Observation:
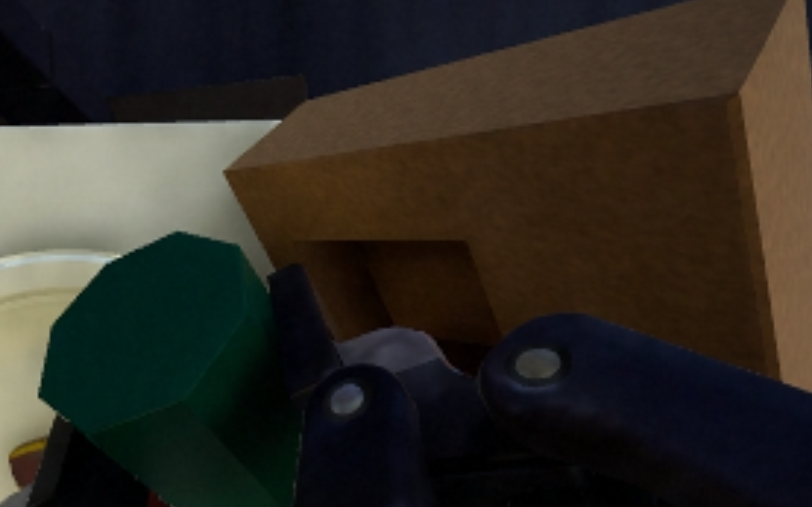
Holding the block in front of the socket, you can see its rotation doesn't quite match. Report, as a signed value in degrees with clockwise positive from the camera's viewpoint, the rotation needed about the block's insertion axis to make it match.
-10.5 degrees
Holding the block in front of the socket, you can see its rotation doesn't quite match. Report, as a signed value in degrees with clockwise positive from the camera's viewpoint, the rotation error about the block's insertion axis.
+10.5 degrees
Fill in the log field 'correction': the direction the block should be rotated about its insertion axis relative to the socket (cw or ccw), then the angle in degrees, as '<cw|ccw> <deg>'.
ccw 10.5
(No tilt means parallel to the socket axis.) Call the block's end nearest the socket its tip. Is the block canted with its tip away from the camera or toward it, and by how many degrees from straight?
Tip toward the camera, 8.7°
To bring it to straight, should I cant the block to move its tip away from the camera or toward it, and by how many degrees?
Tip away from the camera, 8.7°
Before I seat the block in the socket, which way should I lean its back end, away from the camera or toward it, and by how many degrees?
Toward the camera, by 8.7 degrees.
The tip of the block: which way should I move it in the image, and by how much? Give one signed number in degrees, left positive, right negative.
-5.6°
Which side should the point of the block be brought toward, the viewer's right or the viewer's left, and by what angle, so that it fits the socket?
The viewer's right, 5.6°
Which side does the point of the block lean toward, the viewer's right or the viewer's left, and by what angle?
The viewer's left, 5.6°
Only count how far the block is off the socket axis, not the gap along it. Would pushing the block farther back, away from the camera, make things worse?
No
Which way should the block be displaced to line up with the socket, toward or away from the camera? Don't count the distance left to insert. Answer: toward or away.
away
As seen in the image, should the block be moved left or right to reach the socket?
Right
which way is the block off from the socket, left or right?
left
